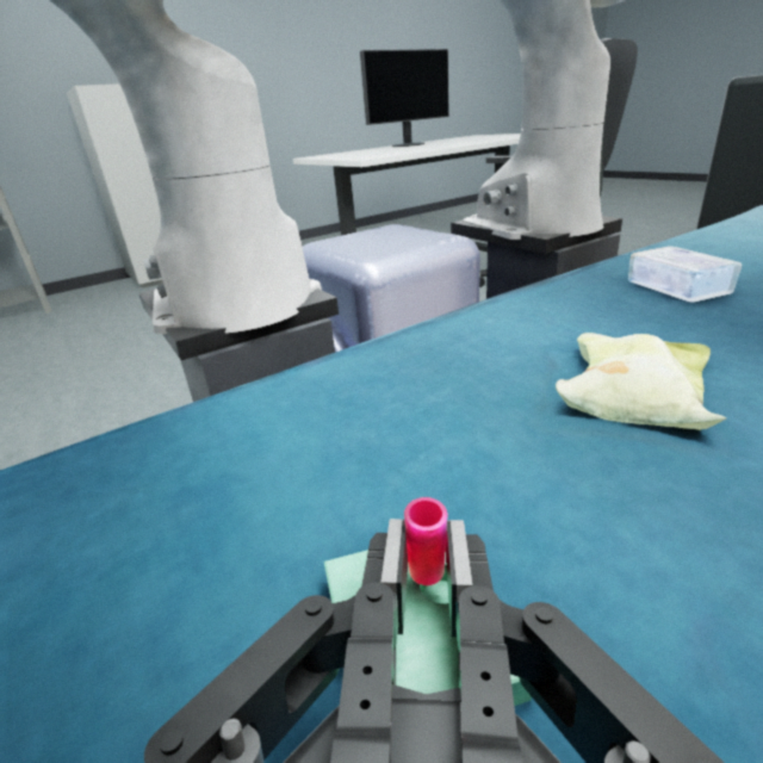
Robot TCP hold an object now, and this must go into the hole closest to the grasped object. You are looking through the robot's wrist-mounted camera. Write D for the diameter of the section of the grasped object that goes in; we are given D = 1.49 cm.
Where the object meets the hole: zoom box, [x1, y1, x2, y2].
[330, 460, 520, 650]
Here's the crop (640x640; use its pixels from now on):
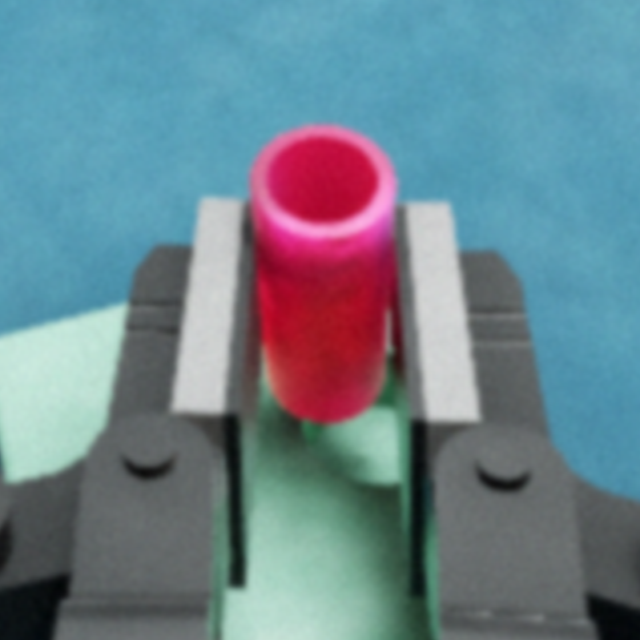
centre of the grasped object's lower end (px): [325, 373]
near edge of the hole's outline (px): [385, 484]
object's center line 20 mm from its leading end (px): [323, 269]
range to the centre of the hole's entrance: 22.1 cm
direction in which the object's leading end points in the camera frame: [0.06, 0.82, 0.57]
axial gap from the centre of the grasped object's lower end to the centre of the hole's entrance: 4.4 mm
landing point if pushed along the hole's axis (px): [326, 398]
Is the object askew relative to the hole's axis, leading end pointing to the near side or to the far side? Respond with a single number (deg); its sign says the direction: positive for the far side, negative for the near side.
6
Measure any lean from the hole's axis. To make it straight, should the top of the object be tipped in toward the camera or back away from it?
It should be tipped 6 degrees back away from the camera.
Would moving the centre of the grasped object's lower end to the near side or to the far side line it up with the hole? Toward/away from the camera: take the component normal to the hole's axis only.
near side
